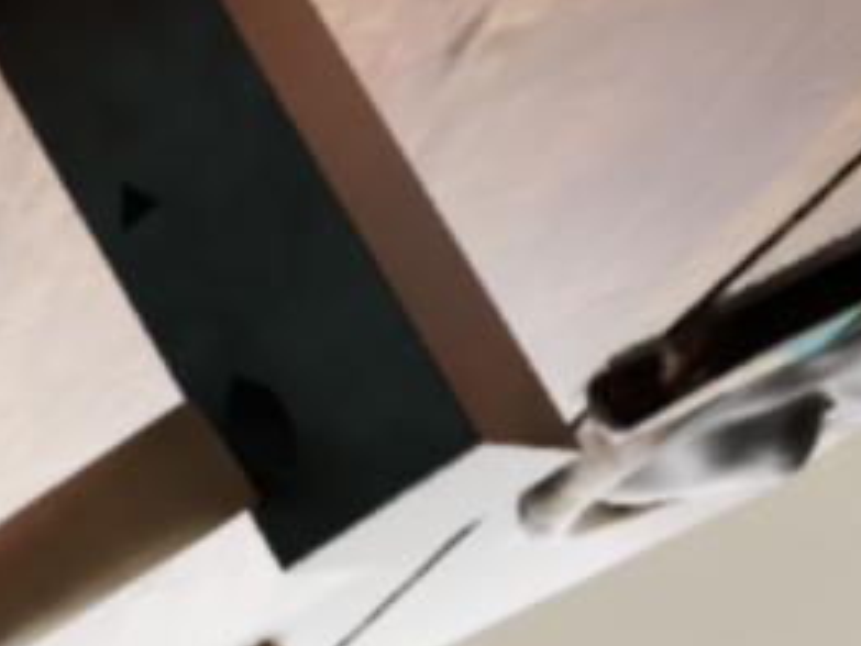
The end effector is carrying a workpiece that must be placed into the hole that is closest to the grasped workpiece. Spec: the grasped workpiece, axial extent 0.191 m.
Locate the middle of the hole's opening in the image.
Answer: (262, 426)
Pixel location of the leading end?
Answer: (224, 449)
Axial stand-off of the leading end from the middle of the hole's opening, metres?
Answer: 0.0018 m
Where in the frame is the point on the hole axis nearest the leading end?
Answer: (255, 426)
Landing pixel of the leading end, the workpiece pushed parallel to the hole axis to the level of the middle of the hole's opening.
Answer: (231, 449)
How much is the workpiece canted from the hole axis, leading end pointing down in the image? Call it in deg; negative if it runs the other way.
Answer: -11
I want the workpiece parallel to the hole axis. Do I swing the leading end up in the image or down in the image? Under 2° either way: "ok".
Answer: Down
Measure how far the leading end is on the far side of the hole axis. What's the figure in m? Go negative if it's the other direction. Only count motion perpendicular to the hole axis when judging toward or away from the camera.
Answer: 0.0034
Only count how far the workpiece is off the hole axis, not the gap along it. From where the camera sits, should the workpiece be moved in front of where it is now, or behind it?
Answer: in front
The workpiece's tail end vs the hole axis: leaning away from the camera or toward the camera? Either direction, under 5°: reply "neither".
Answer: Toward
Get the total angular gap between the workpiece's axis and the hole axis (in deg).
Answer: 14°
